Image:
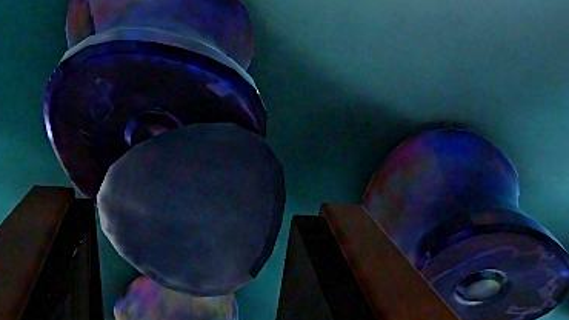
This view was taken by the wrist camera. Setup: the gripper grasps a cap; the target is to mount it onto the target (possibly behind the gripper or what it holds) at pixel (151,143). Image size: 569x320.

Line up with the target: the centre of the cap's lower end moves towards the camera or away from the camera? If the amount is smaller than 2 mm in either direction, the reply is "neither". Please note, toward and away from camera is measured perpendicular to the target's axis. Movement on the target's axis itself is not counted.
towards
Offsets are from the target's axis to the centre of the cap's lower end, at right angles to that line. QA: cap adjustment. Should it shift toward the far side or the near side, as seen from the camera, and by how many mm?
Near side, 6.2 mm
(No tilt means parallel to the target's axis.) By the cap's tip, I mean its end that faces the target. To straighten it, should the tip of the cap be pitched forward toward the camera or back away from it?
The tip should be pitched forward toward the camera.
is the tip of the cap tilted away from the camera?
yes
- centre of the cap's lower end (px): (195, 209)
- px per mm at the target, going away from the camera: 7.8
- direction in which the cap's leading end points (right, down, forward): [0.01, -0.38, 0.92]
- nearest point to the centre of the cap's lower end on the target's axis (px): (150, 162)
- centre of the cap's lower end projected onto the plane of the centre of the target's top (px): (194, 189)
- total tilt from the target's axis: 21°
